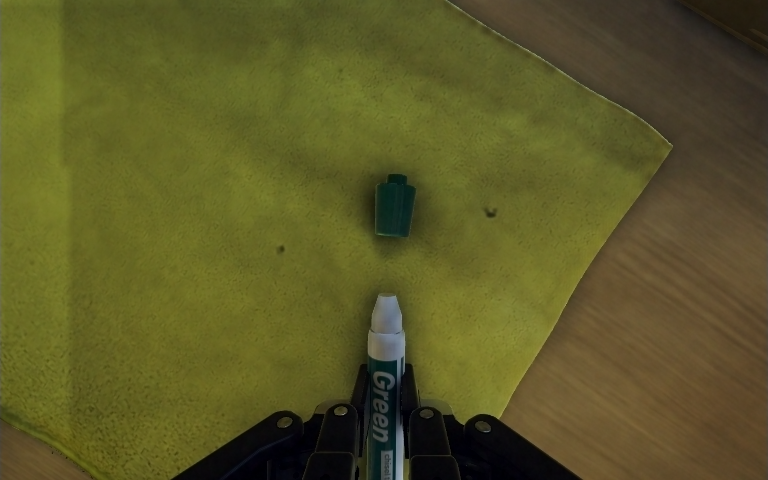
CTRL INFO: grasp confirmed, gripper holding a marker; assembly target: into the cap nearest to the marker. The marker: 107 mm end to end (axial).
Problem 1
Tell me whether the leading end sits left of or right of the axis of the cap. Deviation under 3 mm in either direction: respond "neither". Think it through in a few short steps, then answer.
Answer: Leading end at (387, 294), cap at (392, 235)
Gap along the axis ≈ 28.1 mm
Pushed straight in, it lands at (392, 235)
Its miss has a component of 0.1 px left
Scale that way ≈ 2.13 px/mm
Offset = 0.1 / 2.13 = 0.0 mm
Answer: neither
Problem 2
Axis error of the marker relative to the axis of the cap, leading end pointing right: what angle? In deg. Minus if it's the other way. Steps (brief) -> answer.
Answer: Leading end at (387, 294)
50 mm back along its center line: (385, 396)
If it were straight, that would be at (378, 397)
The difference has a component of 7.5 px right
At about 2.07 px/mm, that's 7.5 / 2.07 = 3.6 mm
Its tail end leans asin(3.6 / 50) = 4° that way, so its leading end points left
Answer: -4
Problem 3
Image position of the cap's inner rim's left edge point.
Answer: (376, 234)
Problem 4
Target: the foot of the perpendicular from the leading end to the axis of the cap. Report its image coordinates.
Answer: (387, 294)
